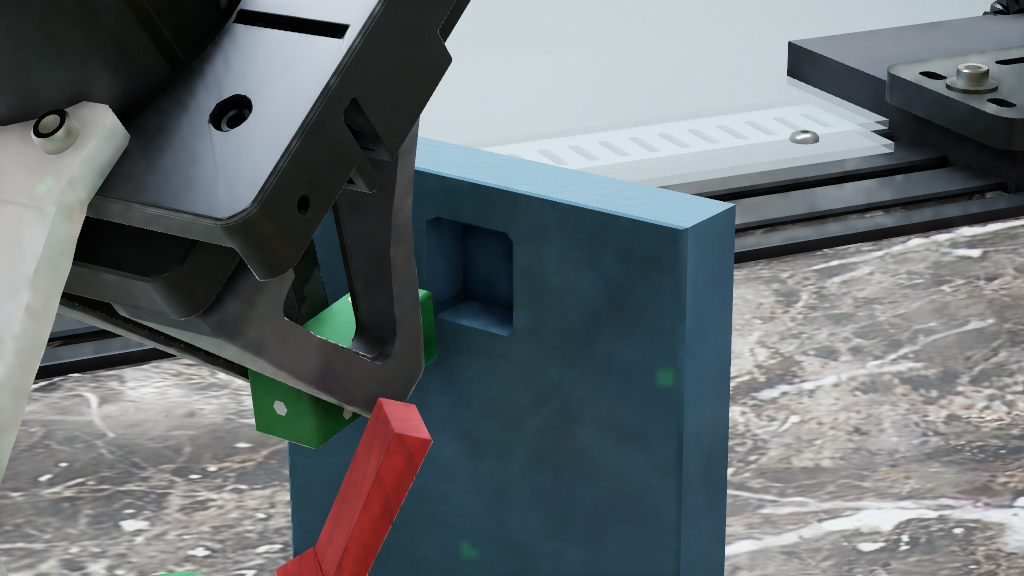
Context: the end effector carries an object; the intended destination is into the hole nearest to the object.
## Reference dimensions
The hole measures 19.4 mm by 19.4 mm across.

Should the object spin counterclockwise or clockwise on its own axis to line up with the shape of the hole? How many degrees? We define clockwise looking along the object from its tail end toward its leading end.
counterclockwise, 1.2°

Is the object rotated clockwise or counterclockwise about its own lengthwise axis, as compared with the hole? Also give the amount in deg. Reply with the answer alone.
clockwise, 1.2°

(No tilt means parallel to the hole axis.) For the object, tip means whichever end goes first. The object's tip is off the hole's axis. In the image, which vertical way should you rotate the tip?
Down

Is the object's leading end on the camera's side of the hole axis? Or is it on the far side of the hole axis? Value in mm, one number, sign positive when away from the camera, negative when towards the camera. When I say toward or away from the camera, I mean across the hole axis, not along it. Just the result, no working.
11.4

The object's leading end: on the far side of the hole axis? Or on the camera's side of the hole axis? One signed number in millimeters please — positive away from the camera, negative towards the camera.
11.4
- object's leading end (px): [405, 316]
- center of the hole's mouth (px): [469, 275]
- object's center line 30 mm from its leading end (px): [302, 391]
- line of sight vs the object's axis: 46.0°
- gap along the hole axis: 7.3 mm
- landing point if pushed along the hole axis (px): [431, 304]
